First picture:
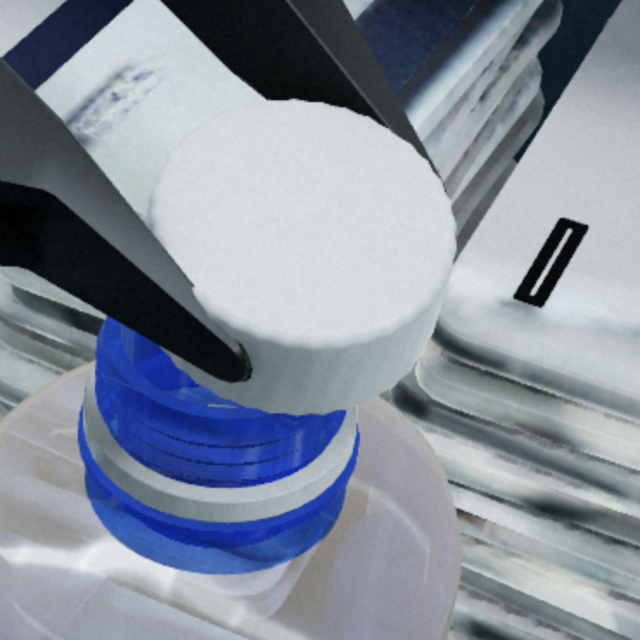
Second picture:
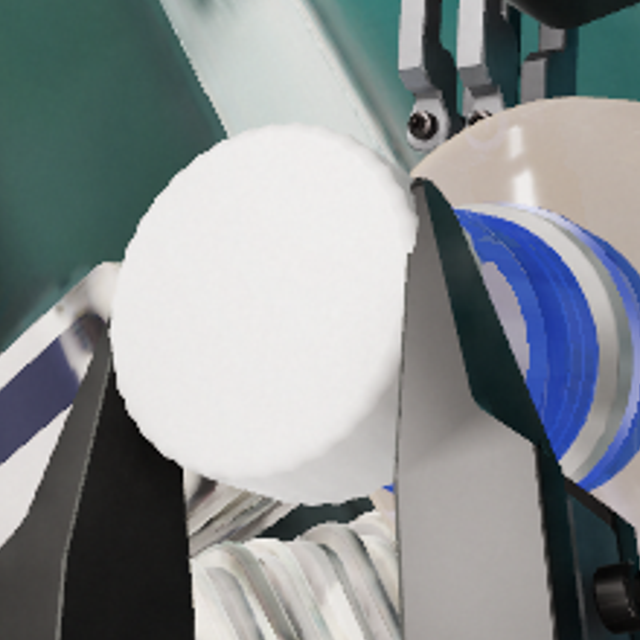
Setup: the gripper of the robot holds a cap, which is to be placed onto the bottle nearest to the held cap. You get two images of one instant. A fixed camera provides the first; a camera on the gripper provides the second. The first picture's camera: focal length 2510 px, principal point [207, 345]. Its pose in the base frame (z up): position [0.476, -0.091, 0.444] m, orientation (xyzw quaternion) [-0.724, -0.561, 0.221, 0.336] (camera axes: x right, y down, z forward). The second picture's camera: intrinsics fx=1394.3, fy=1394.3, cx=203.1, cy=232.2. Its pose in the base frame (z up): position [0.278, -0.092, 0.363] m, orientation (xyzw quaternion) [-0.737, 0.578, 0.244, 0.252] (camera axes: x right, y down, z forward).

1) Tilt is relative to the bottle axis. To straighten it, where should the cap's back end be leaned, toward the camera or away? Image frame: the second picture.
It should be leaned away from the camera.
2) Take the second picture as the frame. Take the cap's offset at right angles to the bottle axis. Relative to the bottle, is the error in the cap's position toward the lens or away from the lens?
Away from the lens
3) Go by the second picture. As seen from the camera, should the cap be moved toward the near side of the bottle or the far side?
near
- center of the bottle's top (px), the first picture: [226, 332]
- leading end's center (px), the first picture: [287, 289]
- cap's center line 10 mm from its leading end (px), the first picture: [298, 241]
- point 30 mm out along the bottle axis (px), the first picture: [242, 140]
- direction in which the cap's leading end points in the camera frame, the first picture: [-0.11, 0.56, 0.82]
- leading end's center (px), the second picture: [328, 331]
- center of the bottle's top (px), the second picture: [415, 353]
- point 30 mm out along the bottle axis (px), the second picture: [235, 345]
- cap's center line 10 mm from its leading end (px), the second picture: [278, 306]
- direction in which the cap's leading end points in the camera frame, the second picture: [0.58, 0.31, 0.76]
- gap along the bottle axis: 5.9 mm
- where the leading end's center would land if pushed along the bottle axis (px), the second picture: [359, 333]
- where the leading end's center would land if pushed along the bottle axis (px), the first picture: [284, 325]
